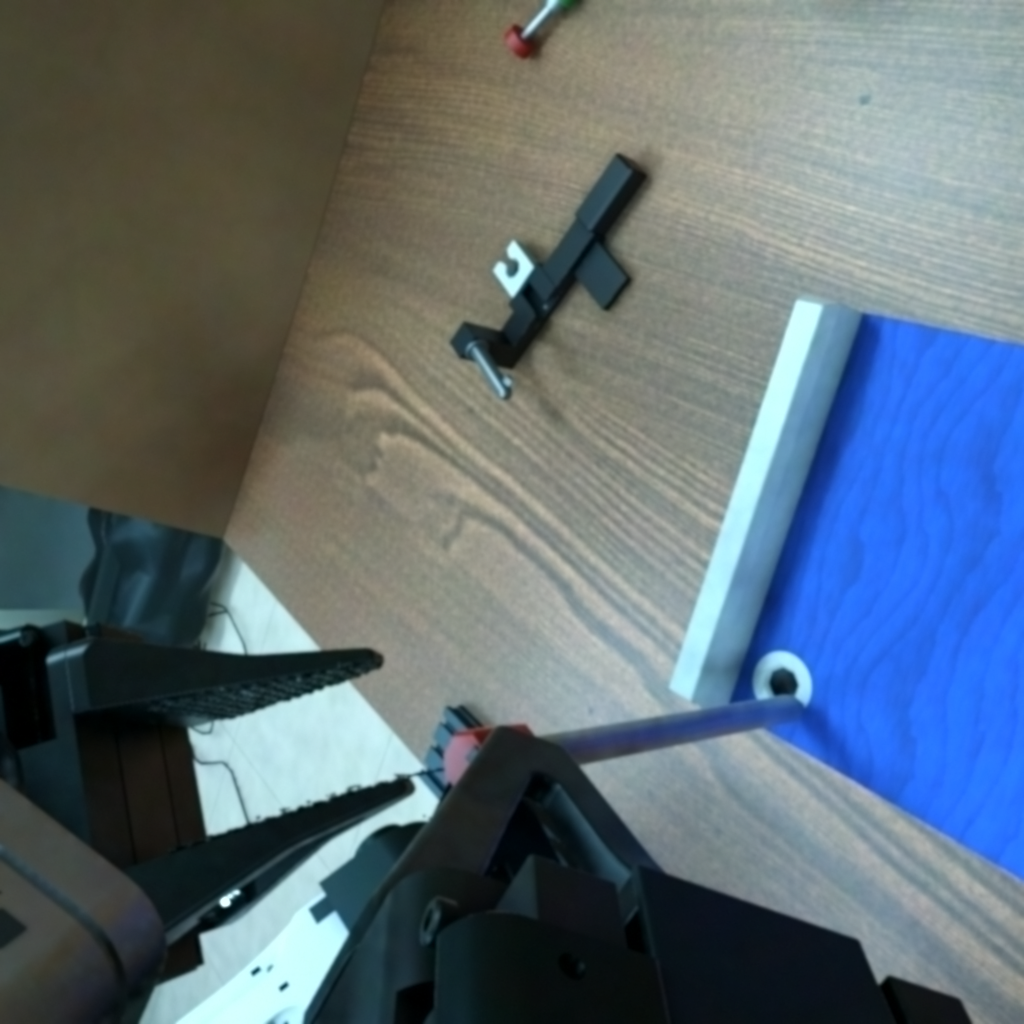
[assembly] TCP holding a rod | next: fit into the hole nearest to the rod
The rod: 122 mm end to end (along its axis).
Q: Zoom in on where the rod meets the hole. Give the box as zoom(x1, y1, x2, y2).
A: zoom(740, 630, 880, 770)
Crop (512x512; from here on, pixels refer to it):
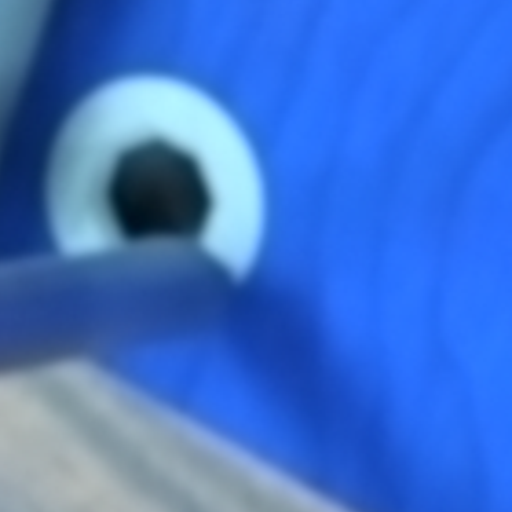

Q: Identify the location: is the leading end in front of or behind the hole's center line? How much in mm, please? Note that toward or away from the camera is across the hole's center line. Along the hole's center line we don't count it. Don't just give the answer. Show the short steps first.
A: Leading end at (216, 279), hole at (152, 198)
Gap along the axis ≈ 1.4 mm
Pushed straight in, it lands at (226, 278)
Its miss has a component of 58.7 px toward the viewer
Scale that way ≈ 11.84 px/mm
Offset = 58.7 / 11.84 = 5.0 mm
Final answer: In front, 5.0 mm

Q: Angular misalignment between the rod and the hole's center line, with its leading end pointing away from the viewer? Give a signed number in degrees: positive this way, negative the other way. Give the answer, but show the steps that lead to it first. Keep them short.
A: Leading end at (216, 279)
20 mm back along its center line: (73, 306)
If it were straight, that would be at (68, 301)
The difference has a component of 3.4 px toward the viewer
At about 12.31 px/mm, that's 3.4 / 12.31 = 0.3 mm
Its back end leans asin(0.3 / 20) = 1° that way, so its leading end points away from the viewer
Final answer: +1
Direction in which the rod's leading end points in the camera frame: [0.71, 0.05, 0.70]
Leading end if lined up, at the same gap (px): (142, 200)
